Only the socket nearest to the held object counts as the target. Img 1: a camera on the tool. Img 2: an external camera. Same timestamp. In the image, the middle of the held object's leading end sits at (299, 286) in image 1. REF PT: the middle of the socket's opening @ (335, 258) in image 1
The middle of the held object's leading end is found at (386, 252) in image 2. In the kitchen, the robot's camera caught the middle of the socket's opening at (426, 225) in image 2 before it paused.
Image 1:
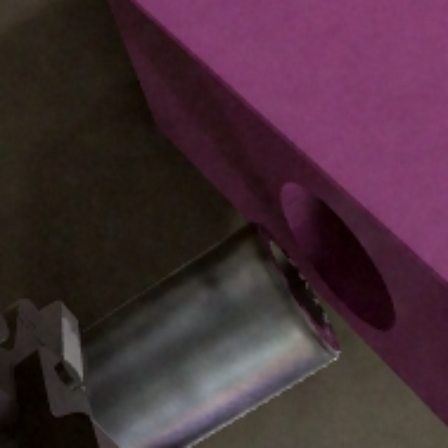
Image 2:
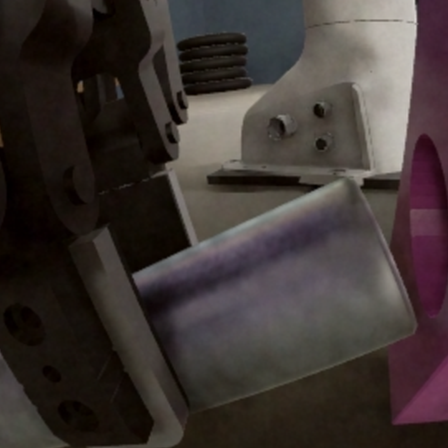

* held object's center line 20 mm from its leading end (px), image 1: (211, 341)
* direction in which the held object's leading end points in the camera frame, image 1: [0.83, -0.53, -0.20]
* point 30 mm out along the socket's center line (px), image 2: (259, 233)
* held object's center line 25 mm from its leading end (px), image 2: (258, 306)
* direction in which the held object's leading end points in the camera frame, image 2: [0.90, -0.40, -0.18]
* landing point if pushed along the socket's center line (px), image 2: (428, 250)
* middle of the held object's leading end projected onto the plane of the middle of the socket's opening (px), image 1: (331, 263)

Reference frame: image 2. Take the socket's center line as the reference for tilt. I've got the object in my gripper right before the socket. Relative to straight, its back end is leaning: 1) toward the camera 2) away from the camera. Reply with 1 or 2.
2

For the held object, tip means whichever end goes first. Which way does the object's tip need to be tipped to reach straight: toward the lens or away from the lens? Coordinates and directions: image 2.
Away from the lens, by 3°.

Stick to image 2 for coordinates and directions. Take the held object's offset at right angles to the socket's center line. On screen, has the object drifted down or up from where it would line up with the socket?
Down

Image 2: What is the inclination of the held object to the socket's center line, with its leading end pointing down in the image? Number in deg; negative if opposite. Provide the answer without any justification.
-21

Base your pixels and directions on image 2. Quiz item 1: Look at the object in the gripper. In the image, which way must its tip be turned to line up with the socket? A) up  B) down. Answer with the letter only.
B

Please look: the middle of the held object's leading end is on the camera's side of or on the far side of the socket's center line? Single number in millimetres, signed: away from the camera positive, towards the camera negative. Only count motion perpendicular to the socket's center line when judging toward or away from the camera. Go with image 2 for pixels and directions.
-0.4

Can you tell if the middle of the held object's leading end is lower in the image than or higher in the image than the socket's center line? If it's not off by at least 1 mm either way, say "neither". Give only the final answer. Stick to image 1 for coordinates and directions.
neither
